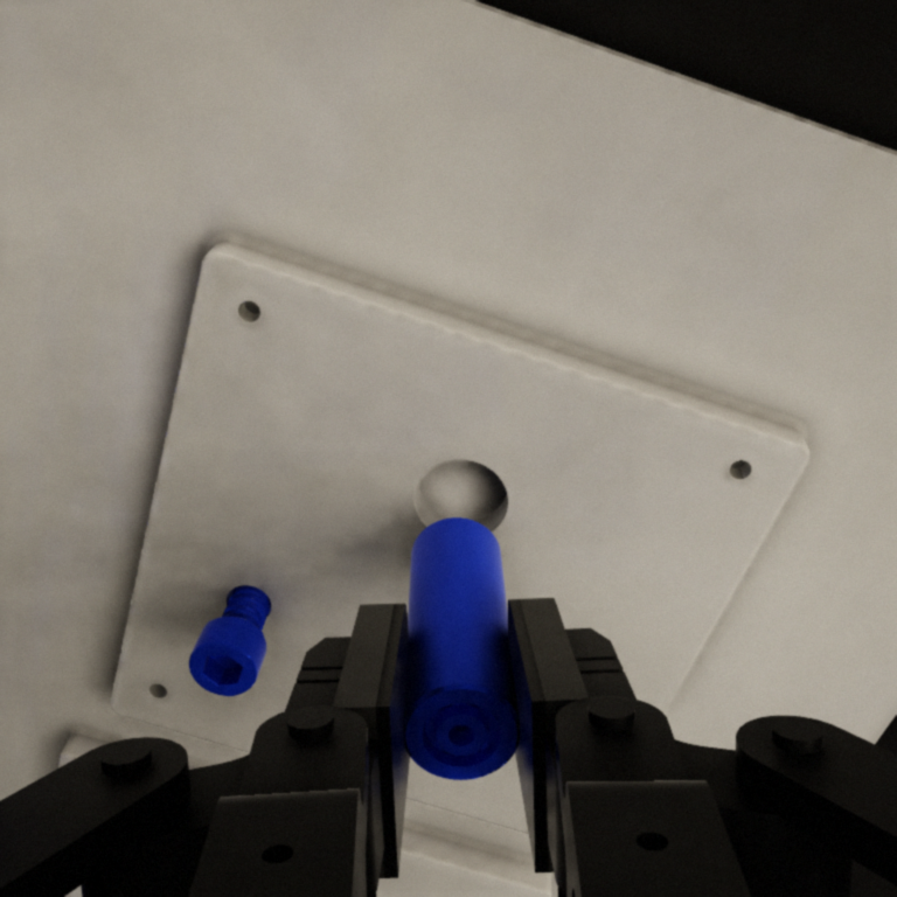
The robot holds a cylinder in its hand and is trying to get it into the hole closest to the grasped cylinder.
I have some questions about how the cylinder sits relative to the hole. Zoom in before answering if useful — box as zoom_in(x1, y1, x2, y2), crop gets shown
zoom_in(310, 430, 730, 850)
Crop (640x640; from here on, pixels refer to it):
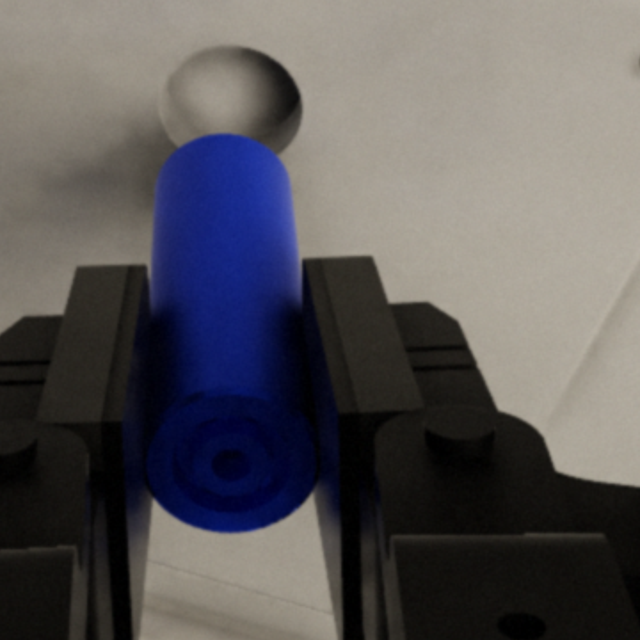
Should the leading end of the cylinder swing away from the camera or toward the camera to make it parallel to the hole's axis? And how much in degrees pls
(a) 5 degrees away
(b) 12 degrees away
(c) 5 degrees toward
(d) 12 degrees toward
c
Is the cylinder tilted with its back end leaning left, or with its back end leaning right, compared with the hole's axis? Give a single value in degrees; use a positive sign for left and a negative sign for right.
-4
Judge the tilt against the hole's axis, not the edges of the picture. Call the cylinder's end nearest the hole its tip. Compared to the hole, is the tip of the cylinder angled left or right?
Left.
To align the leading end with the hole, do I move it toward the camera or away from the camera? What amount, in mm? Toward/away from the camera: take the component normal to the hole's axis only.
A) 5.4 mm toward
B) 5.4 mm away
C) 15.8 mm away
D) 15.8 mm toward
A
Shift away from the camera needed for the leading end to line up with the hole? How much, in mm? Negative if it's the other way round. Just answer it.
-5.4
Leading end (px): [223, 192]
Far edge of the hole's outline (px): [222, 168]
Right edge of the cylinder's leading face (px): [291, 199]
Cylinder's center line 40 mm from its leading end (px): [229, 401]
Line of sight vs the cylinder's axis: 29 degrees
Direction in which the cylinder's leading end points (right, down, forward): [-0.01, -0.39, 0.92]
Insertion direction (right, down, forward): [0.08, -0.47, 0.88]
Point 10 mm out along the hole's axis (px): [224, 153]
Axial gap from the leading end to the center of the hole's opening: 10.1 mm
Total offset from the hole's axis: 5.4 mm
